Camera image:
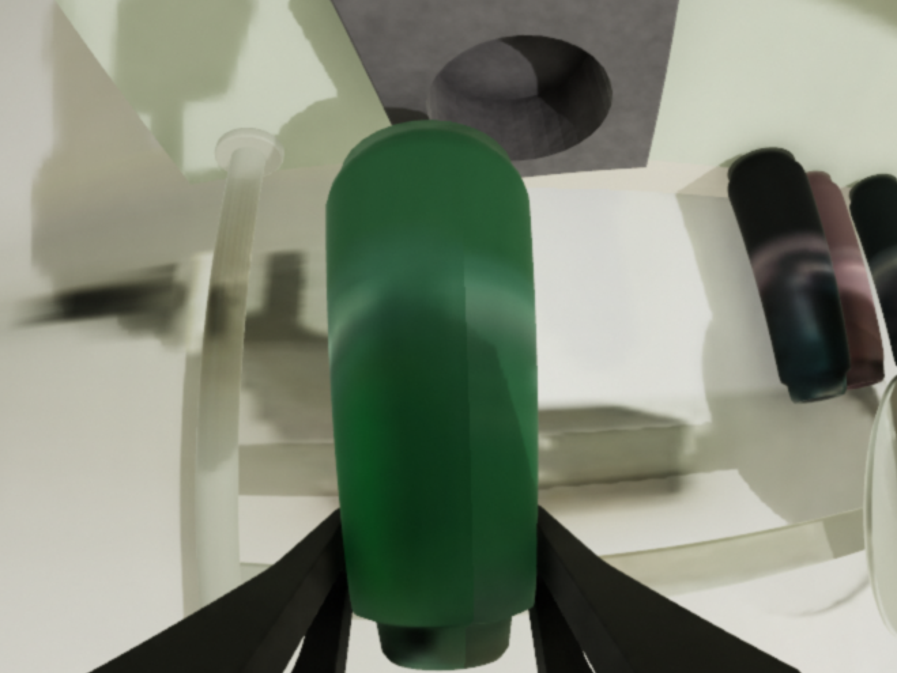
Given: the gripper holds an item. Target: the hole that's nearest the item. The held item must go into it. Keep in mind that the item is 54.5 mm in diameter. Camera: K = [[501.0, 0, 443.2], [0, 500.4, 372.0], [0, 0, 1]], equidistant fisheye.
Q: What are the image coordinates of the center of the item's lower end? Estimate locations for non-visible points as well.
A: x=426, y=182
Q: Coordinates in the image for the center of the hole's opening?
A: x=520, y=105
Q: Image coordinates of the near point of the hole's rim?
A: x=521, y=35
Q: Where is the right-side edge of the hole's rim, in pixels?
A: x=611, y=104
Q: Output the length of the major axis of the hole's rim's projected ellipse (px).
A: 186
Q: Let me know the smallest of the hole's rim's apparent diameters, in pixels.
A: 124
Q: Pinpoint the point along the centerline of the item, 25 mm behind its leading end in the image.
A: x=429, y=256
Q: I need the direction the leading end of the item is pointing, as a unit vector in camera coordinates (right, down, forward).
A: [-0.04, -0.95, 0.32]
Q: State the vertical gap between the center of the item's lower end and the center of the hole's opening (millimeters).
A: 24.6
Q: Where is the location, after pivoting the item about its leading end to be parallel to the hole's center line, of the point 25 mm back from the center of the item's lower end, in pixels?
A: x=429, y=260
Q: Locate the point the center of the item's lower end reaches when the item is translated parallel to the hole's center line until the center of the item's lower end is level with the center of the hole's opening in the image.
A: x=425, y=119
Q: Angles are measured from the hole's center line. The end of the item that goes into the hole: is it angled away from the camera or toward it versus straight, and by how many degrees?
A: Away from the camera, 5°
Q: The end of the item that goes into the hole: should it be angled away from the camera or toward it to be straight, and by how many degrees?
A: Toward the camera, 5°
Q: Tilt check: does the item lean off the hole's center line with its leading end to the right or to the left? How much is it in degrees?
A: 1 degree left
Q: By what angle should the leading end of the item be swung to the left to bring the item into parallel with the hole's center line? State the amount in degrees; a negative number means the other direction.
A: -1
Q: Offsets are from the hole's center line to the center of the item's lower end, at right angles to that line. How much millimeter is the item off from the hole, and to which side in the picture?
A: 29.1 mm to the left
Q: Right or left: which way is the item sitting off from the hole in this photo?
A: left
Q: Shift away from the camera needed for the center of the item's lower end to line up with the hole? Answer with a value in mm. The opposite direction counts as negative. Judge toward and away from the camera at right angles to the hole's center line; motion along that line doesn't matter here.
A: -2.6
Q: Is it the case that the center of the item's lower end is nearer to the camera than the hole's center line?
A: No
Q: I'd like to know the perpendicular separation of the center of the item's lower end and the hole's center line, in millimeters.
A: 29.2
